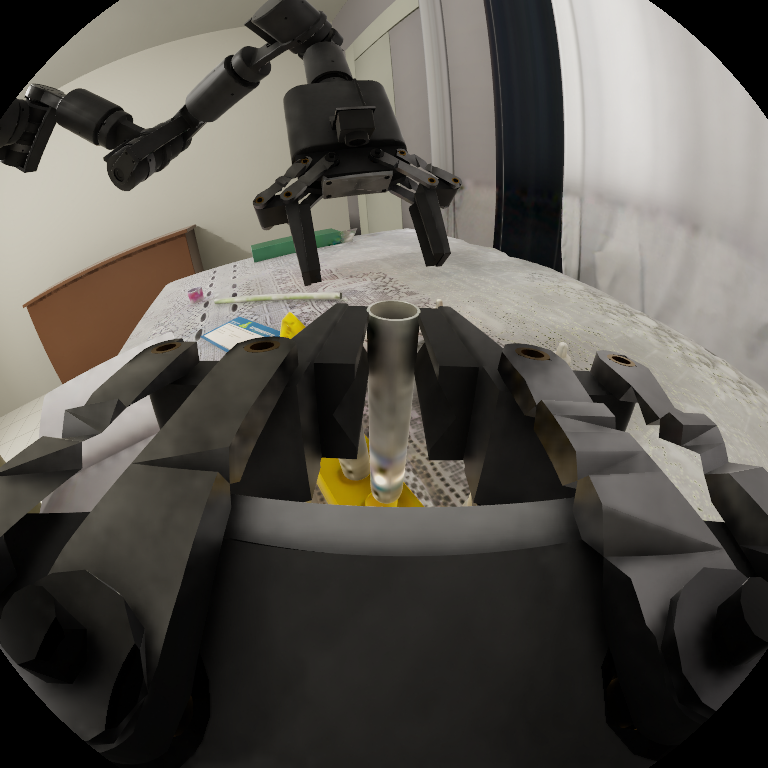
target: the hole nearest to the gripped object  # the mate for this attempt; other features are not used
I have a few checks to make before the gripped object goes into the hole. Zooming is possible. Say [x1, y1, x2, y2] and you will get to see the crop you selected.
[310, 410, 430, 530]
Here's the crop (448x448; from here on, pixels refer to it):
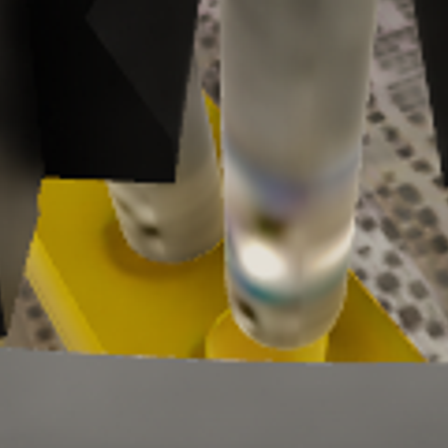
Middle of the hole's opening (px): [266, 345]
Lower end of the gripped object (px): [284, 315]
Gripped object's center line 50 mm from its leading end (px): [296, 49]
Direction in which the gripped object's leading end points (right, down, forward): [-0.02, 0.81, 0.59]
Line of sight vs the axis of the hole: 33°
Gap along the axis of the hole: 3.7 mm
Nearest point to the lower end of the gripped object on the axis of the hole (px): [264, 331]
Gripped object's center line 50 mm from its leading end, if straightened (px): [256, 51]
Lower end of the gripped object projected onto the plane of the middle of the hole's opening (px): [286, 330]
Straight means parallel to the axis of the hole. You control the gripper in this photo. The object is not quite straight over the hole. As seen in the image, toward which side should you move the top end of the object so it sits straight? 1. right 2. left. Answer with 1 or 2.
2
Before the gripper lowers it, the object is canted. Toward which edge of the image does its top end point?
Right
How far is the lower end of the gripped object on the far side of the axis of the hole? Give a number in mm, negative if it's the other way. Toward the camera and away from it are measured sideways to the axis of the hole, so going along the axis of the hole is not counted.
+2.1
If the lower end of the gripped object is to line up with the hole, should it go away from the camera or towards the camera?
Towards
